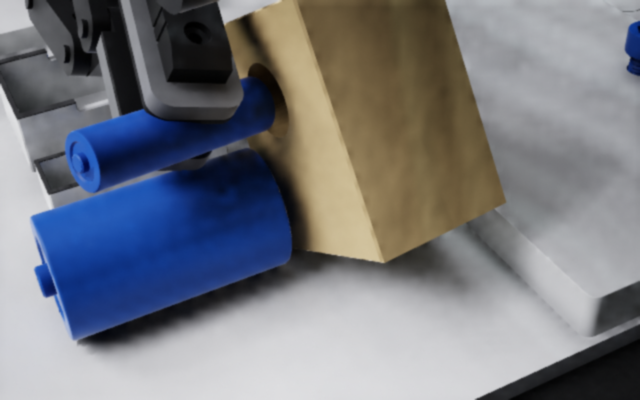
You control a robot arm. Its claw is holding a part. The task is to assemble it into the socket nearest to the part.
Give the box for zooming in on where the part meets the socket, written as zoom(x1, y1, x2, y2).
zoom(30, 0, 320, 290)
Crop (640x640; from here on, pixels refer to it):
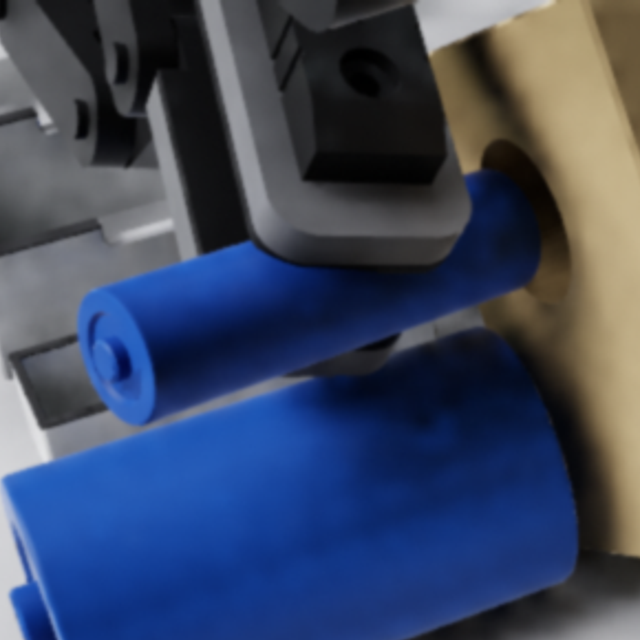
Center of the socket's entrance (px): [524, 222]
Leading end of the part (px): [503, 228]
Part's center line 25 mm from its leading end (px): [322, 289]
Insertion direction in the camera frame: [0.83, -0.37, 0.41]
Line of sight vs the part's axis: 53 degrees
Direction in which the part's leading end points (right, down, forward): [0.72, -0.32, 0.62]
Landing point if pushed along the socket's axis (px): [524, 220]
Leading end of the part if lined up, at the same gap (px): [503, 230]

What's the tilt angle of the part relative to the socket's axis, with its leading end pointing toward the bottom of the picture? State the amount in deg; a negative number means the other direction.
2

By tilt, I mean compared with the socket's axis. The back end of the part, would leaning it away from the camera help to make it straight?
Yes

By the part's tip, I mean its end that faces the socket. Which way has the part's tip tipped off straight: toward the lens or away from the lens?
Away from the lens, by 14°.
